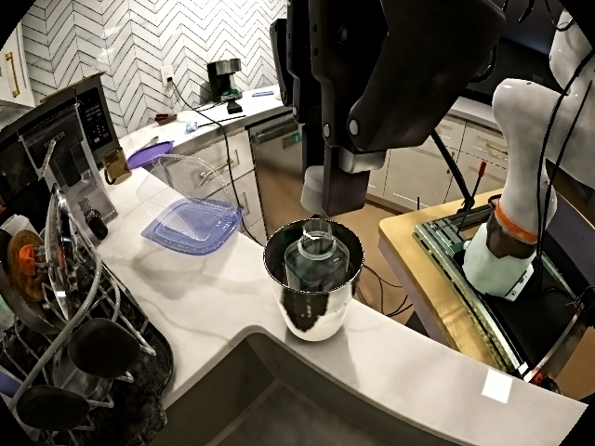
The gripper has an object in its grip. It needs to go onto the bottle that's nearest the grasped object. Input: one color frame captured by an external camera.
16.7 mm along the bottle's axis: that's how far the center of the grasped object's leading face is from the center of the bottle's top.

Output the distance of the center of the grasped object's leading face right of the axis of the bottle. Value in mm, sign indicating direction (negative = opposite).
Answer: 2.4
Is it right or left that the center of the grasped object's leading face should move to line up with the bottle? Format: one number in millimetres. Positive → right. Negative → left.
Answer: -2.4
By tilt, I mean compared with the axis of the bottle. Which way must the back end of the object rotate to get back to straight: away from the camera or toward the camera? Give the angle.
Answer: Toward the camera, 4.9°
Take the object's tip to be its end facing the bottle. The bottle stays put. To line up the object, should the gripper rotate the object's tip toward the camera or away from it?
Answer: Rotate the tip 4.9° away from the camera.
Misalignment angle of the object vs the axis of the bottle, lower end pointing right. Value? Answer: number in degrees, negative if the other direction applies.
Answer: -11.4
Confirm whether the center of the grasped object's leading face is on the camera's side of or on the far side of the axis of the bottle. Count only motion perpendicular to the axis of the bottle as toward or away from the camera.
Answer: far side
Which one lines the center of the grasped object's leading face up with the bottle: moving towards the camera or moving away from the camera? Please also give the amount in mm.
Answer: towards, 1.6 mm
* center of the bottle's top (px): (317, 228)
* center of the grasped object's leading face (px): (321, 204)
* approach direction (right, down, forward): [0.06, 0.76, 0.64]
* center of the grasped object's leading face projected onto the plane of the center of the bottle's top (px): (321, 226)
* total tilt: 12.4 degrees
